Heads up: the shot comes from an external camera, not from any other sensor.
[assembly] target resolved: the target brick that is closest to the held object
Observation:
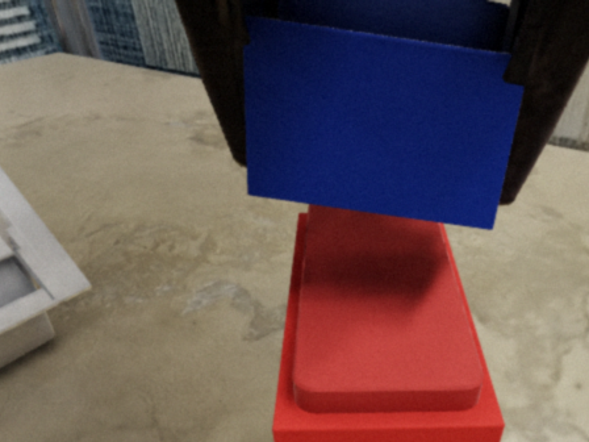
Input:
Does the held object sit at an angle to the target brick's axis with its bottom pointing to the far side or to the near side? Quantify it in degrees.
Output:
10° to the near side

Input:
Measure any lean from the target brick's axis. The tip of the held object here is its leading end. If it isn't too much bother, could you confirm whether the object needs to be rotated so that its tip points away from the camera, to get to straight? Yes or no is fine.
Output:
Yes

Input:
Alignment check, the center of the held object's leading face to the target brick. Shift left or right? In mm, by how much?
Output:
0.1 mm right

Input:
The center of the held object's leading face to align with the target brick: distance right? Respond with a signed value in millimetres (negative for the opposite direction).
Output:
+0.1

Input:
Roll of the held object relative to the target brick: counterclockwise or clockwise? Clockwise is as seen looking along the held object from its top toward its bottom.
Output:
clockwise

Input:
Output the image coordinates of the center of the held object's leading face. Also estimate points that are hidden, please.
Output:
[381, 184]

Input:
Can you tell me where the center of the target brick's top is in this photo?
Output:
[379, 271]

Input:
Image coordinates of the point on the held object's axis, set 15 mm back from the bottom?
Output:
[393, 73]

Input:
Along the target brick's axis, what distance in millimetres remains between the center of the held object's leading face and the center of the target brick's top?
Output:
15.5 mm

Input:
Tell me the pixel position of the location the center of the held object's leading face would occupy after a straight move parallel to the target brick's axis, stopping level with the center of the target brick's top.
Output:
[378, 272]

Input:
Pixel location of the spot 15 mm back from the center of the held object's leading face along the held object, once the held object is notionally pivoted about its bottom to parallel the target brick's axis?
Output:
[386, 75]
